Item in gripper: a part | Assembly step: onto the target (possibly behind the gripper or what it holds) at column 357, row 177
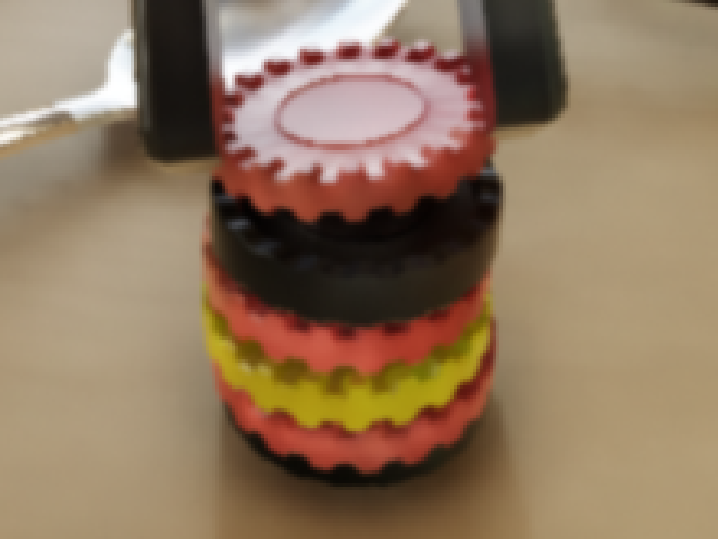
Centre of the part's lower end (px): [354, 142]
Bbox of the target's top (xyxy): [209, 95, 503, 278]
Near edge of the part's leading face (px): [347, 223]
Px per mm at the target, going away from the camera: 5.7
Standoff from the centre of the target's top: 2.6 mm
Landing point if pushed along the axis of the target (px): [353, 162]
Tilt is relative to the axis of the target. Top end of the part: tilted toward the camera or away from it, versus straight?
Away
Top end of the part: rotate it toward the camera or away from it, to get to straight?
Toward
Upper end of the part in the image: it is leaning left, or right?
left
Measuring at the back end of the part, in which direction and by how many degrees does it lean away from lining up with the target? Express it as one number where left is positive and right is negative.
+7°
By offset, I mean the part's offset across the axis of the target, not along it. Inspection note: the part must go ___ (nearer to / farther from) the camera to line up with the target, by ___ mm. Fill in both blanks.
Nearer to, 2.5 mm
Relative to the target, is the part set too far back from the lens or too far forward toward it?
Too far back from the lens, 2.5 mm.
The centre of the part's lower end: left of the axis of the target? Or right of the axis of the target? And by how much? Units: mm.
0.5 mm left
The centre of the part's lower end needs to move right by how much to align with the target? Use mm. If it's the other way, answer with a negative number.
0.5
